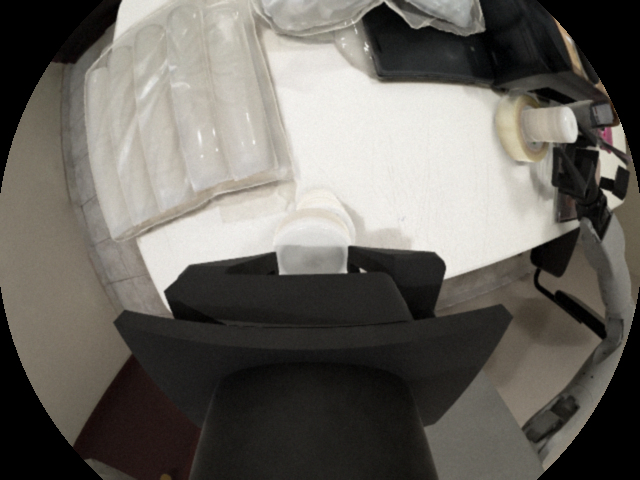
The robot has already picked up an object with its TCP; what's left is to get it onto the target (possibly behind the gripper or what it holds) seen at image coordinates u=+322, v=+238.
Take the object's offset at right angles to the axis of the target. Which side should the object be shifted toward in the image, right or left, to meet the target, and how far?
Right, 8 mm

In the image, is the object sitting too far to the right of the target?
No

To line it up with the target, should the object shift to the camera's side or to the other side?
the other side

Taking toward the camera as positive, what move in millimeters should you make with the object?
-3 mm

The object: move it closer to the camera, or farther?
Farther

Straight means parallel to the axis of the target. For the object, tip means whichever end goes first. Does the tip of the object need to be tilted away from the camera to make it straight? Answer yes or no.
yes
